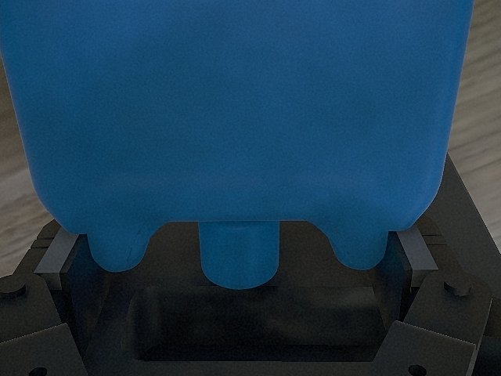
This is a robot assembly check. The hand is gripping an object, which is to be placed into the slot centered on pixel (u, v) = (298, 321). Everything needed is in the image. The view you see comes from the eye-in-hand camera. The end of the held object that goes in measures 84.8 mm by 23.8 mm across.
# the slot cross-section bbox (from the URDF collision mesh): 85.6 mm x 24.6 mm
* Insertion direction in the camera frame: [0.00, 0.82, 0.57]
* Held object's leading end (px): (240, 265)
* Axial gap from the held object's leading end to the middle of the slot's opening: 10 mm
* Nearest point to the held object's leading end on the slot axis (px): (300, 292)
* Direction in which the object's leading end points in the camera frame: [0.01, 0.85, 0.53]
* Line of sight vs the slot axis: 43 degrees
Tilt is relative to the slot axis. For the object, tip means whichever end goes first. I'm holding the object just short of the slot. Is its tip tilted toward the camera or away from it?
Toward the camera.
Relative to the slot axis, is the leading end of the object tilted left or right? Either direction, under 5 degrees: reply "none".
none
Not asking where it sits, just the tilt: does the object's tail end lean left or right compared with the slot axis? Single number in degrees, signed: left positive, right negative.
+1
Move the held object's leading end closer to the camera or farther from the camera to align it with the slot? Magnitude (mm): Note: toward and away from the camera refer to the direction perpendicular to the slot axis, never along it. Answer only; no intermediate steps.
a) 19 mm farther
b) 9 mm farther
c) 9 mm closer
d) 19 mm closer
c
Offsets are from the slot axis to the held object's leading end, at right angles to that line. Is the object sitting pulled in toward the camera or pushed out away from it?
Pushed out away from the camera, 9 mm.
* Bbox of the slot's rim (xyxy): [120, 285, 477, 362]
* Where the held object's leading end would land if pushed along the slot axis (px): (240, 294)
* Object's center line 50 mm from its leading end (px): (235, 76)
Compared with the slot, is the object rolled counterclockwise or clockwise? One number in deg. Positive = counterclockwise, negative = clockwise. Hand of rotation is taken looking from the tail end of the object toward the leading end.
0
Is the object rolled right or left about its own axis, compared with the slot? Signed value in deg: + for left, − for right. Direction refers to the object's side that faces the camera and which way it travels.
0
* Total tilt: 3 degrees
